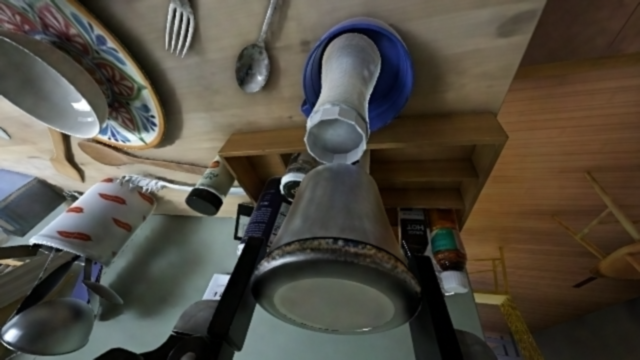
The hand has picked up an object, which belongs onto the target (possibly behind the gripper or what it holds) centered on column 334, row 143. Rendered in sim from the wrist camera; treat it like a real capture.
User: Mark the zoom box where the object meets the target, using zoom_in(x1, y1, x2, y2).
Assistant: zoom_in(160, 0, 520, 360)
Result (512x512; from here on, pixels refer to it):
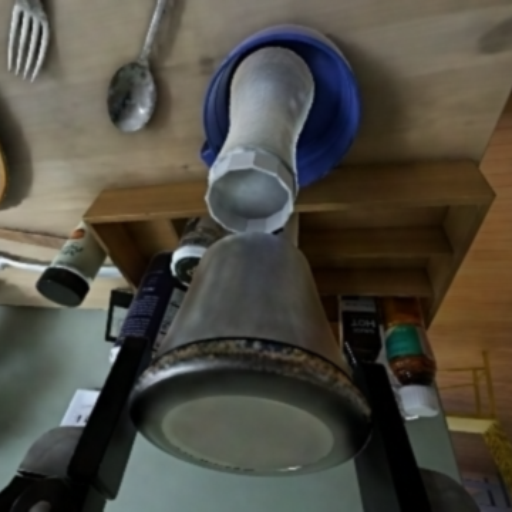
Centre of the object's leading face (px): [253, 278]
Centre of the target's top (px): [248, 204]
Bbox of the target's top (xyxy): [205, 164, 293, 236]
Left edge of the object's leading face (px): [197, 270]
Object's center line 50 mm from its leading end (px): [247, 390]
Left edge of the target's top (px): [205, 197]
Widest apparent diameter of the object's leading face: 114 px
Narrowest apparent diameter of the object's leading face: 85 px
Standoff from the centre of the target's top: 39.7 mm
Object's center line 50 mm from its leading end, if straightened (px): [234, 401]
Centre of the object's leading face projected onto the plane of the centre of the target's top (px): [262, 217]

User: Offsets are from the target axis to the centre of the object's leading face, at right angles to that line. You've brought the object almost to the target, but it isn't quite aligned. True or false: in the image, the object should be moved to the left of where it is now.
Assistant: True

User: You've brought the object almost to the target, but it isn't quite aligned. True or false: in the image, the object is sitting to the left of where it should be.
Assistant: False

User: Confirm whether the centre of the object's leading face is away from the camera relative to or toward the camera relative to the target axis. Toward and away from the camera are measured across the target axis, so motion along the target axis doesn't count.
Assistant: Away

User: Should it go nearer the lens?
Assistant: Yes

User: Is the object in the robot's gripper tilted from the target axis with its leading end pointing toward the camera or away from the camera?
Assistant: Away

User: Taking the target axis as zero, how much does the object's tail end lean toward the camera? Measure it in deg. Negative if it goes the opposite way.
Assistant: 11
